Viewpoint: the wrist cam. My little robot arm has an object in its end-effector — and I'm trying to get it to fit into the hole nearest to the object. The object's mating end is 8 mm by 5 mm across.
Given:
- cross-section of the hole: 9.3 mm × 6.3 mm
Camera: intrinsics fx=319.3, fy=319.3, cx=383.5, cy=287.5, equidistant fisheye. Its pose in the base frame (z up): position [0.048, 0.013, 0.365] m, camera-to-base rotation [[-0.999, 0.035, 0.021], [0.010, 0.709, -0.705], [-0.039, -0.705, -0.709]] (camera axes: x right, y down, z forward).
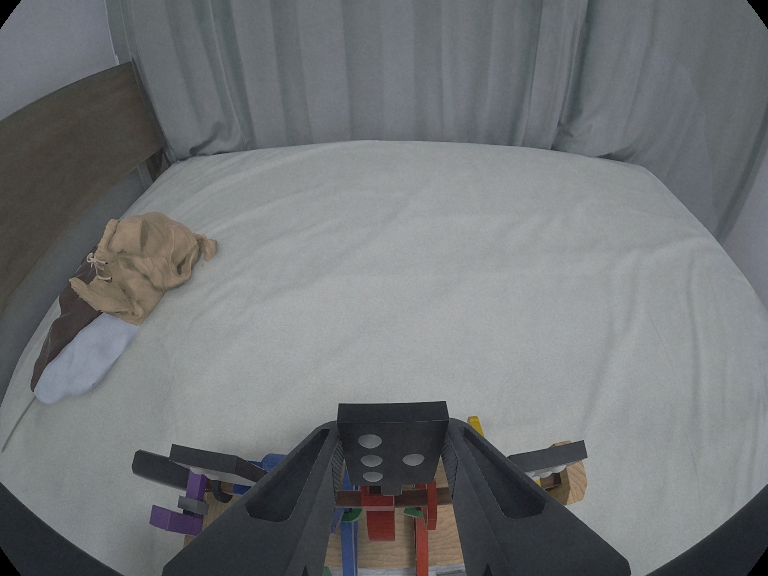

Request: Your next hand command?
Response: Swing the object's back end 14° down in the image, pivoting on its lower end. Move the object 6 mm left and 4 mm up in the image. Then guide it straight in.
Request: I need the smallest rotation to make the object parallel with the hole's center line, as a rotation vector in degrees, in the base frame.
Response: [-14, 2, 0]
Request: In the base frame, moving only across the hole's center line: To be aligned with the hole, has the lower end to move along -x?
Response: no
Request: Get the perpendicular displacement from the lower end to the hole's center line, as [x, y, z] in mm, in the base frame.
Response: [6.3, -4.0, 0.0]
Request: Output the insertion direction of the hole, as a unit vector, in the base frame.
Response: [0.00, 0.00, -1.00]
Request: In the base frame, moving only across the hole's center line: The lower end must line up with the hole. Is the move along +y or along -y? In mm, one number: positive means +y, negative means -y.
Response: -4
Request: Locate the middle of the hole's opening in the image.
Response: x=377, y=487
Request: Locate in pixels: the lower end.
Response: x=391, y=492
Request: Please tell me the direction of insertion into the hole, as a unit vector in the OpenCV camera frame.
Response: [0.04, 0.70, 0.71]
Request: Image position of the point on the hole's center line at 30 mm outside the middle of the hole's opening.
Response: x=372, y=474
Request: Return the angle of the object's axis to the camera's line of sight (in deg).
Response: 22°
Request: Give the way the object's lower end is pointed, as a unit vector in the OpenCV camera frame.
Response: [0.01, 0.86, 0.51]
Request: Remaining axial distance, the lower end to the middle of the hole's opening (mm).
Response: Hard to tell when looking along the axis: about 4 to 20 mm. A side view would help.
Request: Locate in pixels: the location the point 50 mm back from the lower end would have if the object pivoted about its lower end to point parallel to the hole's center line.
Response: x=387, y=466
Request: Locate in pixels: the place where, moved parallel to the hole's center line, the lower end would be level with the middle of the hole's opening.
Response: x=391, y=495
